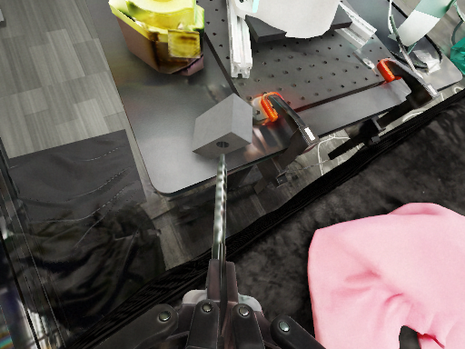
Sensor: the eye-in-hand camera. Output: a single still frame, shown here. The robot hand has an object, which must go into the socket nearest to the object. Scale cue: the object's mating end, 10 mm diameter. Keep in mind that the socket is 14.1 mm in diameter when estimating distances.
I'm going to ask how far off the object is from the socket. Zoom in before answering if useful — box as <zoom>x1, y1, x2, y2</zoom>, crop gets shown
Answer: <zoom>170, 110, 270, 210</zoom>
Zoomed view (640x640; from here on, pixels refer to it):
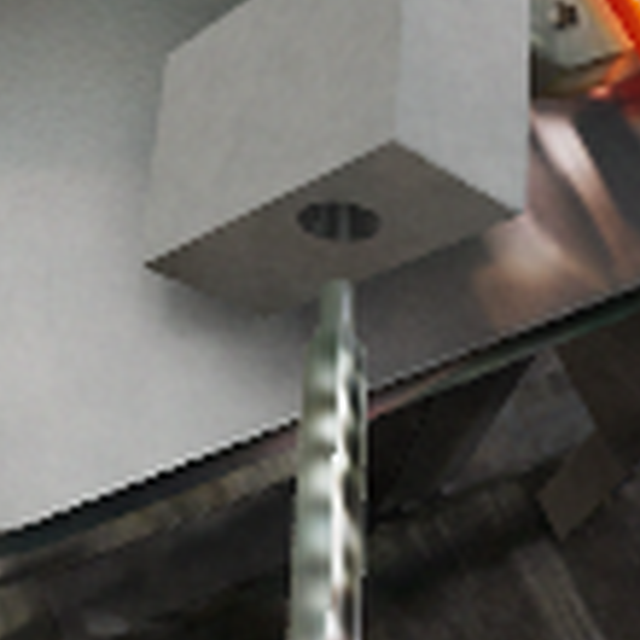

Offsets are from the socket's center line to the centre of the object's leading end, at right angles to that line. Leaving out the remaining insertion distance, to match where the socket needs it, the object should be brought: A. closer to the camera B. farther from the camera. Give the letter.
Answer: A

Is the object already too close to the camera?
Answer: No

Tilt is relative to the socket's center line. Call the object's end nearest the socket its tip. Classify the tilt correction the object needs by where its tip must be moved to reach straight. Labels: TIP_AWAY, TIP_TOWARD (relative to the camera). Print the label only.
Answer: TIP_TOWARD

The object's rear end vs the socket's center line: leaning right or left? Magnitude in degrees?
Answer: right, 2°
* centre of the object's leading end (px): (337,291)
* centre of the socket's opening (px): (339,222)
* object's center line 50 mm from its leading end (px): (327,554)
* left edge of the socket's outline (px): (297,218)
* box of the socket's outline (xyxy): [297, 201, 381, 242]
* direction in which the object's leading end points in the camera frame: [0.00, -0.82, 0.57]
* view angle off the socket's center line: 62°
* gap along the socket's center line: 11.1 mm
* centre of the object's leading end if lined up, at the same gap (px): (335,281)
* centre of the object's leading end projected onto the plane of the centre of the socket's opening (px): (341,232)
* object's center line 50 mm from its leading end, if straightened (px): (315,585)
